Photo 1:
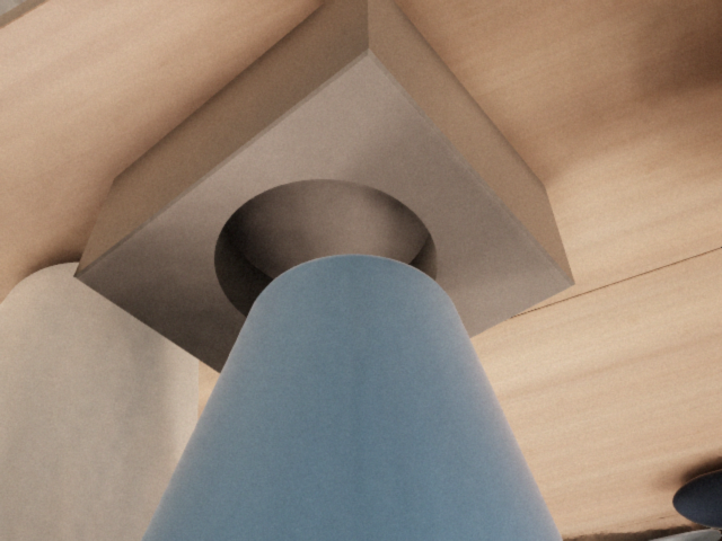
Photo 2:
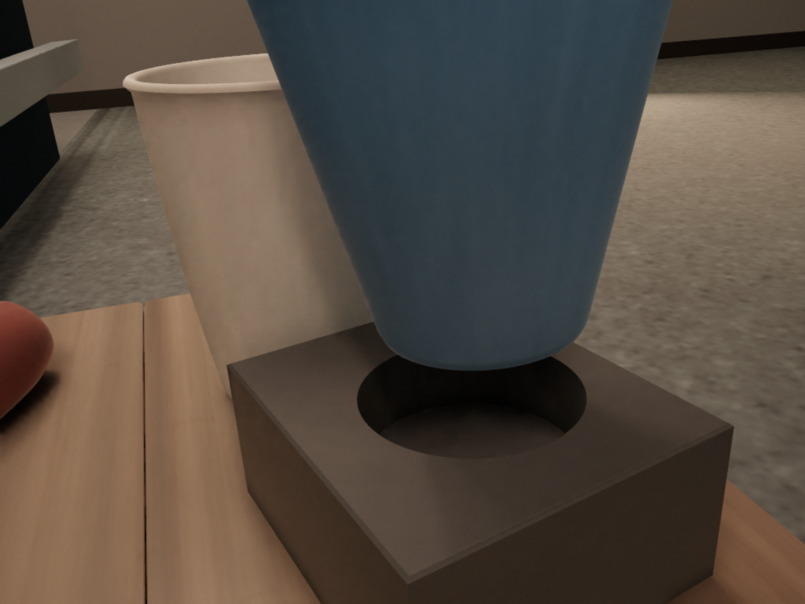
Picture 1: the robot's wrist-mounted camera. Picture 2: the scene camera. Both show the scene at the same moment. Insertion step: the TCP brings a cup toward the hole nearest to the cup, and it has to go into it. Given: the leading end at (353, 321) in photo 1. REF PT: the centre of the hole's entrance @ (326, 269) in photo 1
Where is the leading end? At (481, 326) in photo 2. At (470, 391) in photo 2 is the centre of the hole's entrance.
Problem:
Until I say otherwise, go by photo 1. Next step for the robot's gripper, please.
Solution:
Swing the cup's back end 3 deg closer to the camera, pivoting on its leading end. Shift the cup 0.0063 m left and 0.0035 m farther from the camera. Then guide it straight in.
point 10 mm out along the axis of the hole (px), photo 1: (324, 300)
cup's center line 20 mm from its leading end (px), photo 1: (353, 403)
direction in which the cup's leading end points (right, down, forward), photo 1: [0.00, -0.71, 0.70]
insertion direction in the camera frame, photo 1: [0.00, -0.68, 0.73]
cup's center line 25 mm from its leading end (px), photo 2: (473, 208)
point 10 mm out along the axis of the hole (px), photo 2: (469, 351)
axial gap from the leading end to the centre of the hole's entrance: 0.0193 m
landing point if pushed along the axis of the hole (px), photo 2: (482, 406)
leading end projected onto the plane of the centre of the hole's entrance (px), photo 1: (354, 259)
